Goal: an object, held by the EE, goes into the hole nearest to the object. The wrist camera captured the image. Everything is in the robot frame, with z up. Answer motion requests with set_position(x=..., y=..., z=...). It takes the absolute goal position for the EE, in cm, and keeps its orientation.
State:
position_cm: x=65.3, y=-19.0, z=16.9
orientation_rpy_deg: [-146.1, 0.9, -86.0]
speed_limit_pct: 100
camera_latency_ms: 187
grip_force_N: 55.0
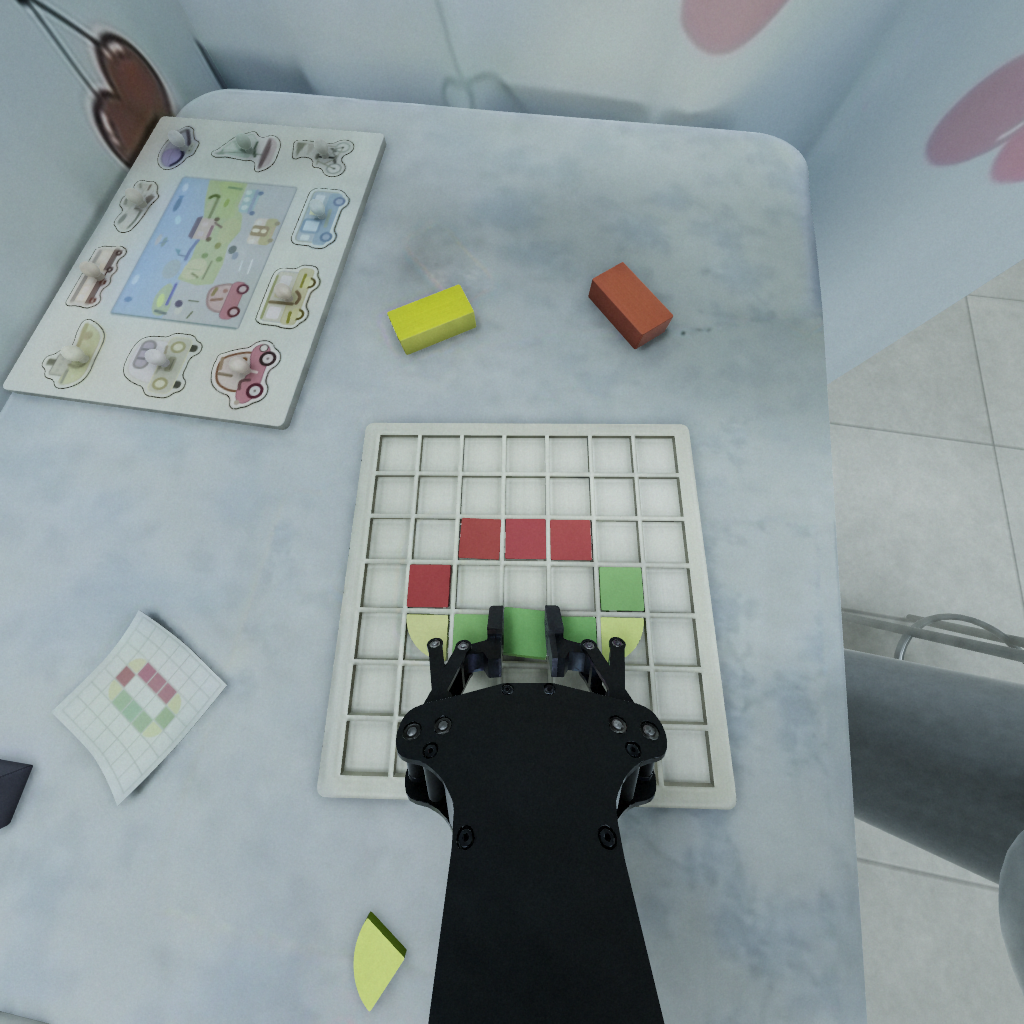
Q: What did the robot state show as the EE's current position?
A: x=65.3, y=-19.0, z=16.9
